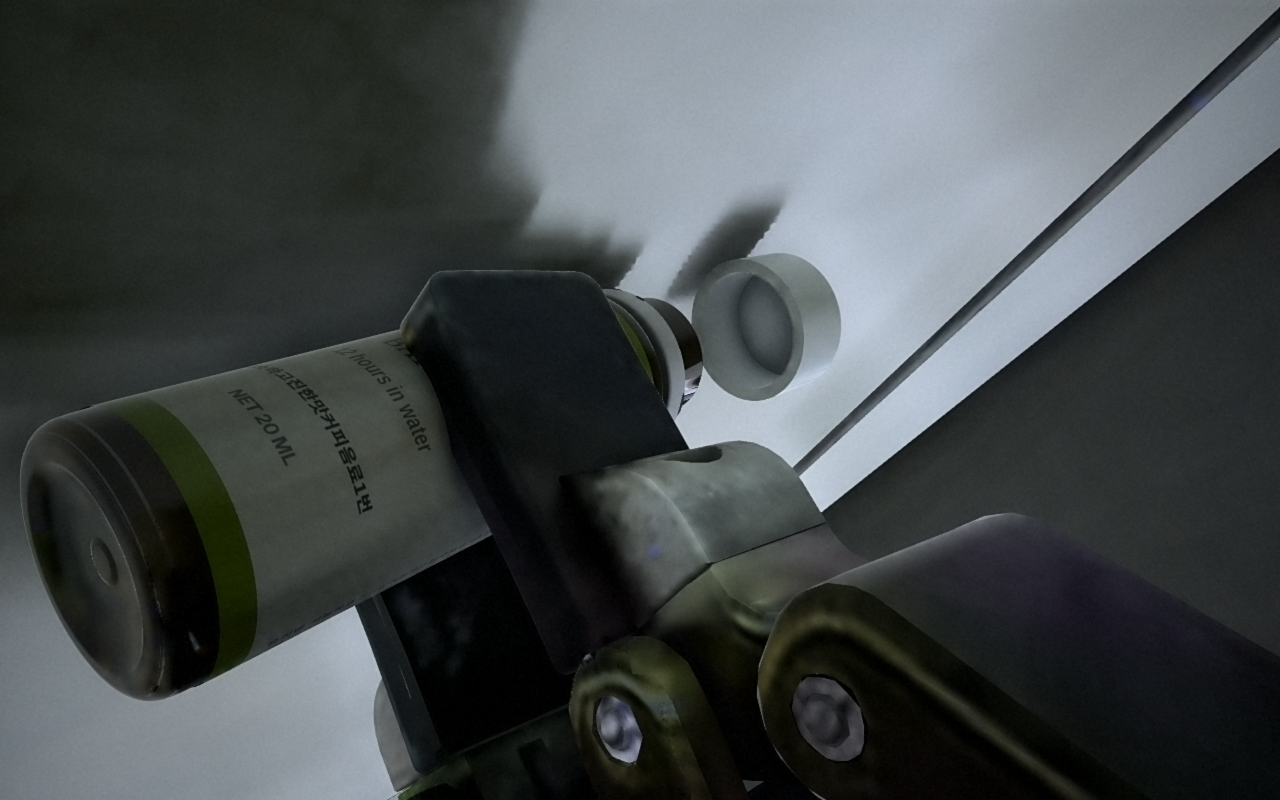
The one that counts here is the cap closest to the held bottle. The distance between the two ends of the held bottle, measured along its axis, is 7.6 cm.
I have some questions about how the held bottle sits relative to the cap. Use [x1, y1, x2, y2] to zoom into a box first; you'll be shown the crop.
[190, 0, 970, 780]
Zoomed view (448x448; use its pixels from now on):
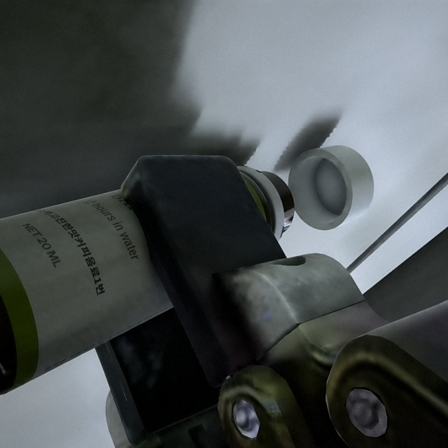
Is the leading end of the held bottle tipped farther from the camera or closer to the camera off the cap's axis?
farther
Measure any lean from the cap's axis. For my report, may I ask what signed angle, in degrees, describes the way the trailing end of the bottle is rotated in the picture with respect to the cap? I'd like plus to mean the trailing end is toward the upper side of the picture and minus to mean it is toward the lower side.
-3°
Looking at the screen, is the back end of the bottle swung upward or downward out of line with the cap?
downward
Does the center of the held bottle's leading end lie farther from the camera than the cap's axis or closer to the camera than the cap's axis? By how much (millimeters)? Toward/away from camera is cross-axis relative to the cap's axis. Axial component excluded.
farther, 3 mm
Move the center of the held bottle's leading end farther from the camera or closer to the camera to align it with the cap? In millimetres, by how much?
closer, 3 mm
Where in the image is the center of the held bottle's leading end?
(267, 203)
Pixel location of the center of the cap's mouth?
(318, 190)
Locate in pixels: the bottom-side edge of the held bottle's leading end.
(276, 235)
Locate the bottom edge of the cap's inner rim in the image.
(327, 223)
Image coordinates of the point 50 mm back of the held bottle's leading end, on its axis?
(99, 266)
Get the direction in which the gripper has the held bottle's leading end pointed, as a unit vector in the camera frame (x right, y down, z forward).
[0.59, -0.26, 0.77]
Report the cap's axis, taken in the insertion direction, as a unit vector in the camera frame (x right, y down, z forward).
[0.71, -0.22, 0.67]
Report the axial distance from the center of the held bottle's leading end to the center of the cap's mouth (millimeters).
16 mm
